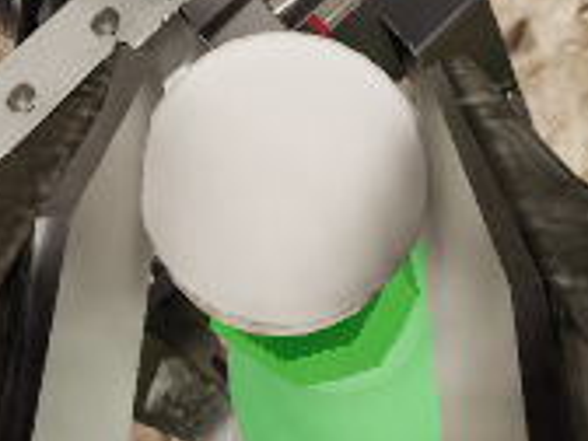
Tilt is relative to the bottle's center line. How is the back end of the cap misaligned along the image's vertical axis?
Tilted down
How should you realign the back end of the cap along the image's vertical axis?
Tilt it up
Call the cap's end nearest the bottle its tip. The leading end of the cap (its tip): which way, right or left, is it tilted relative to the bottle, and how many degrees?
Left, 16°
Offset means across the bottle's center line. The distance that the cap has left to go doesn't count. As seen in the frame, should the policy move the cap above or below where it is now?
Below
